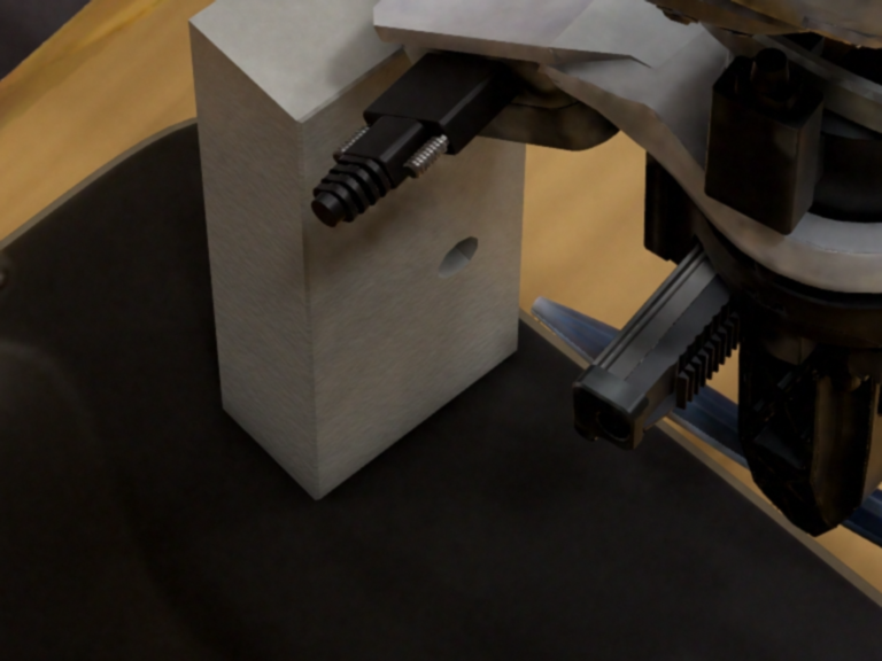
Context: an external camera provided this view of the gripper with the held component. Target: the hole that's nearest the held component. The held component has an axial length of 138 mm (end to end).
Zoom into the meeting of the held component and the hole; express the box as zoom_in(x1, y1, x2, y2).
zoom_in(410, 170, 630, 390)
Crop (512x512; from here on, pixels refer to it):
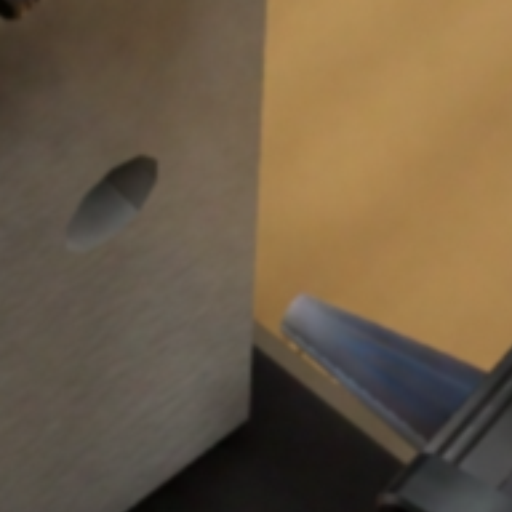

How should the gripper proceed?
Swing the held component's tail end 11° down in the image and 3° closer to the camera, pivoting on its leading end. Shift the held component 4 mm down in the image and 5 mm farther from the camera. Then guide it straight in.

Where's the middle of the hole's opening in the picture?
(111, 203)

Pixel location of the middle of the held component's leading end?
(293, 313)

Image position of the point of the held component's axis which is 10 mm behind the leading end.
(388, 370)

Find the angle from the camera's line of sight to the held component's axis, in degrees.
71

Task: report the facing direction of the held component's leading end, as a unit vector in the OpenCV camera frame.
[-0.80, -0.49, 0.35]

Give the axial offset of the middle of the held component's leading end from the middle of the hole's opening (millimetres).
21

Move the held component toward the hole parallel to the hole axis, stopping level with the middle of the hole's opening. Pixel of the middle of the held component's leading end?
(124, 156)
